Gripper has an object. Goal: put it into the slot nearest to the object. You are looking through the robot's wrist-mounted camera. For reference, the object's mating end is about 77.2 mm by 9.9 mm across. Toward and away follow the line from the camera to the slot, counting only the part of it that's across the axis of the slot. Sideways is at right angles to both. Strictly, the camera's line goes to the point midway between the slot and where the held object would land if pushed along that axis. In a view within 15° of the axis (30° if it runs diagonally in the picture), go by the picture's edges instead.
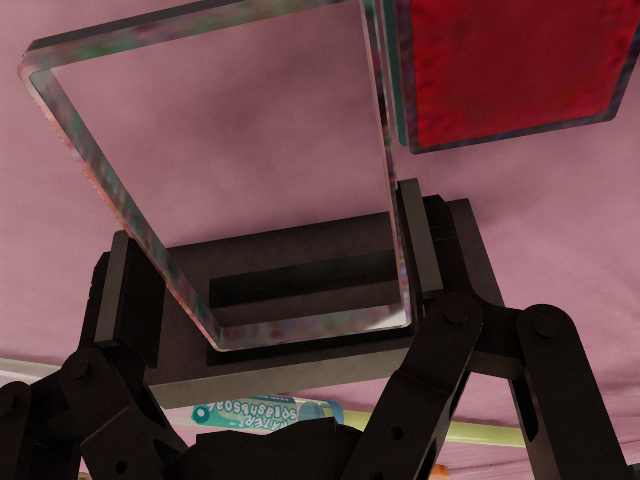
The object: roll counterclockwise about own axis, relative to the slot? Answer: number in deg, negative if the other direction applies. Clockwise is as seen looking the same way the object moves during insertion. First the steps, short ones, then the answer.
Across its leading end, its midline runs from (218, 342) to (408, 316)
Matched to the slot, that would run from (218, 343) to (408, 315)
So it's rolled about 1° clockwise
So: -1

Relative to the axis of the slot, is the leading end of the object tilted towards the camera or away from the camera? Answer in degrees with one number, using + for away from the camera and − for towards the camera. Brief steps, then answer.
Leading end at (311, 329)
50 mm back along its center line: (285, 249)
If it were straight, that would be at (285, 260)
The difference has a component of 10.4 px away from the camera
At about 2.57 px/mm, that's 10.4 / 2.57 = 4.0 mm
Its back end leans asin(4.0 / 50) = 5° that way, so its leading end points towards the camera
So: -5

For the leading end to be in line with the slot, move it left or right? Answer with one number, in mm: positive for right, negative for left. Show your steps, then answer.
Leading end at (311, 329), slot at (307, 333)
Gap along the axis ≈ 2.7 mm
Pushed straight in, it lands at (312, 332)
Its miss has a component of 5.2 px right
Scale that way ≈ 2.54 px/mm
Offset = 5.2 / 2.54 = 2.0 mm
So: -2.0
